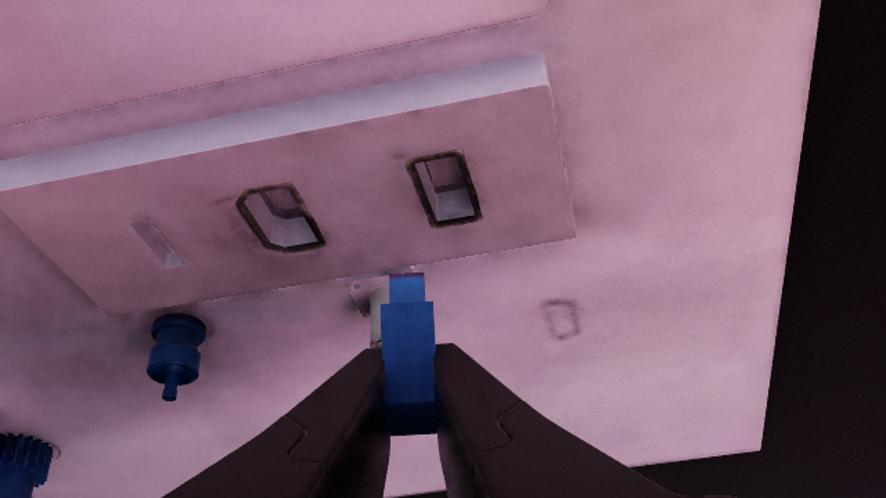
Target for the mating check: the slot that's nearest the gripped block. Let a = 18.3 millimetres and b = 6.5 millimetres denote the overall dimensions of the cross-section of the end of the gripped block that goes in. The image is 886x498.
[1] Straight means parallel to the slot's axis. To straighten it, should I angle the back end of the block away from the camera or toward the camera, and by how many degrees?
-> Away from the camera, 9.7 degrees

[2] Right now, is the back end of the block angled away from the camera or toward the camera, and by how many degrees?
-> Toward the camera, 9.7 degrees

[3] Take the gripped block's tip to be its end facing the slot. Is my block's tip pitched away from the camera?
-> Yes.

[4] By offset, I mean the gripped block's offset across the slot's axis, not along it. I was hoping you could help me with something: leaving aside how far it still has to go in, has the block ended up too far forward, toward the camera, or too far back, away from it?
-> back

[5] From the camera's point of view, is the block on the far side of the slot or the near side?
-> The far side

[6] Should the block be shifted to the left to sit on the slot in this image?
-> No

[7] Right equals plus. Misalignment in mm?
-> -8.4 mm

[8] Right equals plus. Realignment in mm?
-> 8.4 mm

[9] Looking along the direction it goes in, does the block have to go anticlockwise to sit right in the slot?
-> Yes
